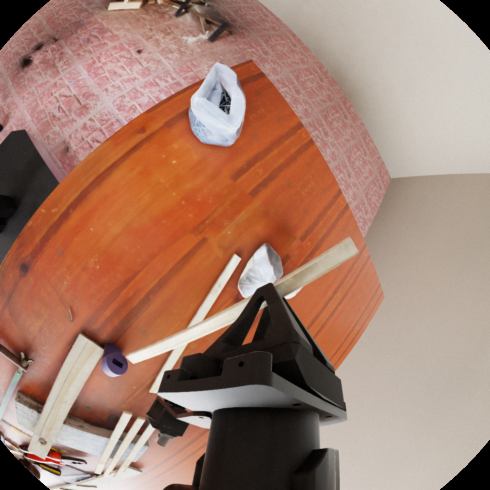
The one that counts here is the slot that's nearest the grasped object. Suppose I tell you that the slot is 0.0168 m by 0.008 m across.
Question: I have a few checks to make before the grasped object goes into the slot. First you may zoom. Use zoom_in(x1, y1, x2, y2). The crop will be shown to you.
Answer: zoom_in(90, 300, 190, 400)
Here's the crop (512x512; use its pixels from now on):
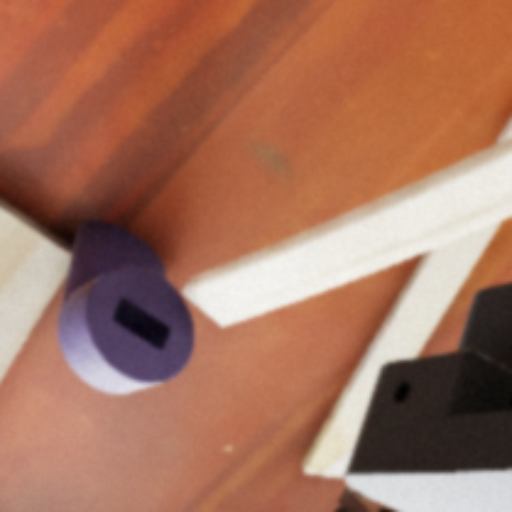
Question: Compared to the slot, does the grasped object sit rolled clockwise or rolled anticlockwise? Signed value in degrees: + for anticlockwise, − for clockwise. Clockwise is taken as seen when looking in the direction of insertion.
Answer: -8.8
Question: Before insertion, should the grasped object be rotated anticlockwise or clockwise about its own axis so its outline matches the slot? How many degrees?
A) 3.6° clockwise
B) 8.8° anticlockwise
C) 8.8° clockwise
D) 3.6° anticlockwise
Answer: B
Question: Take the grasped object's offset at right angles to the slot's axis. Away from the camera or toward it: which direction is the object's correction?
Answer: Toward the camera.
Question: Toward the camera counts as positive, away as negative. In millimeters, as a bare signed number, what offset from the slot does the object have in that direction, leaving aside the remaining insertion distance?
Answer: -17.1
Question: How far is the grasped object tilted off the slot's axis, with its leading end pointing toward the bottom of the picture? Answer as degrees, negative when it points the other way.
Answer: -1.2
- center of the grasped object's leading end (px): x=206, y=302
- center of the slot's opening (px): x=142, y=324
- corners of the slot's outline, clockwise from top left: x=122, y=296, x=171, y=328, x=162, y=351, x=111, y=319
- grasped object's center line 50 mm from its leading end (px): x=296, y=266
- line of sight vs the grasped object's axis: 30.2°
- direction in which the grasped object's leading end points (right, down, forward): [-0.79, 0.52, 0.31]
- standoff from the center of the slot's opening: 1.04 cm
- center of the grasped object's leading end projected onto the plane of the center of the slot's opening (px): x=190, y=309
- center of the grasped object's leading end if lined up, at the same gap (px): x=156, y=317
